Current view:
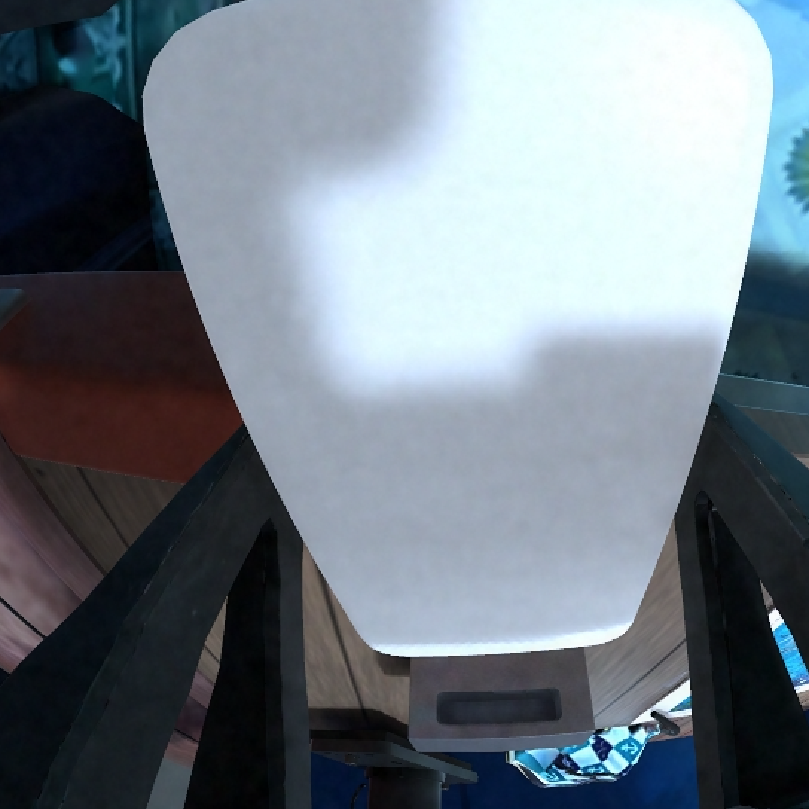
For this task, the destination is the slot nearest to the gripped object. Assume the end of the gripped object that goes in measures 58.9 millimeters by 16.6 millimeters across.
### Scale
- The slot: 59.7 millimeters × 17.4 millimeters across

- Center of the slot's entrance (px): [499, 707]
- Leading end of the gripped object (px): [497, 625]
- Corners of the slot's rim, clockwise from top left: [436, 691], [559, 687], [562, 720], [436, 725]
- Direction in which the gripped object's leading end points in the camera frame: [0.03, 0.74, 0.67]
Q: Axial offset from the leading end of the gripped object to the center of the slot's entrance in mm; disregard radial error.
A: Hard to tell when looking along the axis: probably 129 to 156 mm. A side view would help.
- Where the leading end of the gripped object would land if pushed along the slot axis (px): [491, 738]
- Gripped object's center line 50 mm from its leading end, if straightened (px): [505, 491]
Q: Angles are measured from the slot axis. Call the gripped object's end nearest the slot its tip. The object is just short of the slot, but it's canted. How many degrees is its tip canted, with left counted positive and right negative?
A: -3.1°
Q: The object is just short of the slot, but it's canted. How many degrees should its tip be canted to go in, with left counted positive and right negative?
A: +3.1°
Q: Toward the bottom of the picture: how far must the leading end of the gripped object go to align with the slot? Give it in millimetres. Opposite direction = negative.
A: -16
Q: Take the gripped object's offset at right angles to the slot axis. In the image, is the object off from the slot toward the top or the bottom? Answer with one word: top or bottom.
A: bottom
